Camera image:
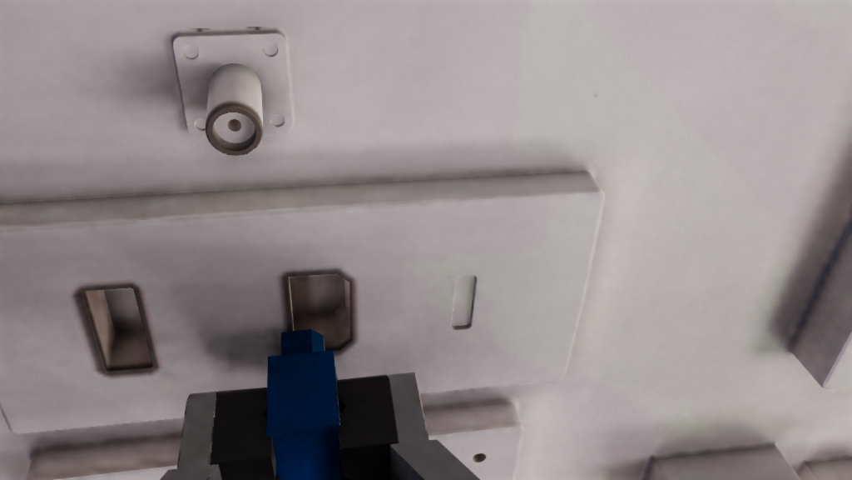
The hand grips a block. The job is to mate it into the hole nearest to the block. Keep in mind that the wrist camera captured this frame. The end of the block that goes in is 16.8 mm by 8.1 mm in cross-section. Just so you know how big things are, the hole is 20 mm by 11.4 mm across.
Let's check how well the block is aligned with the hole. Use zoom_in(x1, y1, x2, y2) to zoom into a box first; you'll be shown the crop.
zoom_in(190, 180, 490, 480)
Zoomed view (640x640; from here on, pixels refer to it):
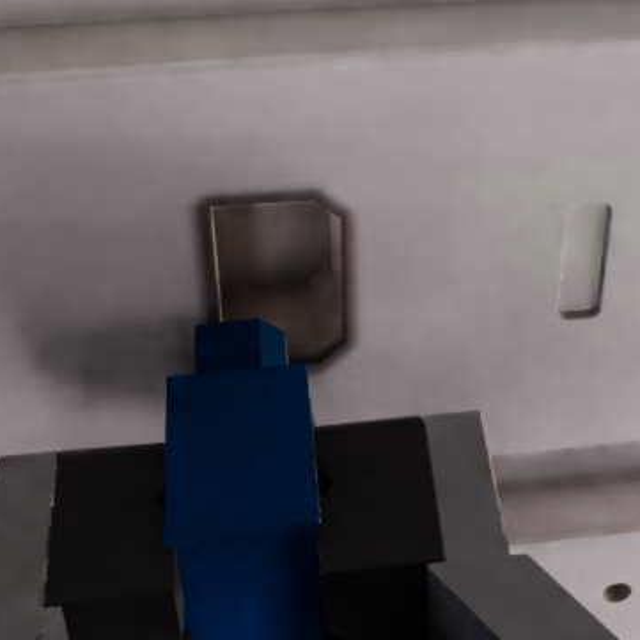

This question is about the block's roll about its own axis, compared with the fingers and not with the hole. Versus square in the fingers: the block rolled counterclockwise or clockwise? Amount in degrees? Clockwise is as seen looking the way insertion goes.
counterclockwise, 1.9 degrees

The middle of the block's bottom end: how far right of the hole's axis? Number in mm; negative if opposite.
-4

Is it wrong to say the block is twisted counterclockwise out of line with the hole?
No

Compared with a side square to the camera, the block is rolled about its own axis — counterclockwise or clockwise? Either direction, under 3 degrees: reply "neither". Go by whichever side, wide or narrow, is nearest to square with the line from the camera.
counterclockwise

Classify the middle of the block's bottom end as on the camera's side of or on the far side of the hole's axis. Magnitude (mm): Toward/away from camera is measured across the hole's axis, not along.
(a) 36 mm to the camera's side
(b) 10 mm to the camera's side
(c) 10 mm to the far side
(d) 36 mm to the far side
c

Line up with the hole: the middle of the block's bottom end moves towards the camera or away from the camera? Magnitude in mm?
towards, 10 mm

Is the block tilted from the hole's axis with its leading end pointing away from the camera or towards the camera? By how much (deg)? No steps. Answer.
towards, 0.1 degrees

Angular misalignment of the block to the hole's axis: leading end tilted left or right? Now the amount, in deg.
right, 0.9 degrees

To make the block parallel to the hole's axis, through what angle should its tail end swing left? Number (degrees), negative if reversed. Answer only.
-0.9
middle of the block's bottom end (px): (248, 384)
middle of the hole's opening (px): (280, 288)
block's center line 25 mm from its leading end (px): (257, 607)
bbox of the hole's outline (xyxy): [211, 202, 344, 369]
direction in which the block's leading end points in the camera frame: [-0.16, -0.59, 0.79]
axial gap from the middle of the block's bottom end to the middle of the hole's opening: 2 mm
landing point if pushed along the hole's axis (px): (247, 372)
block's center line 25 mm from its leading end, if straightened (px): (262, 606)
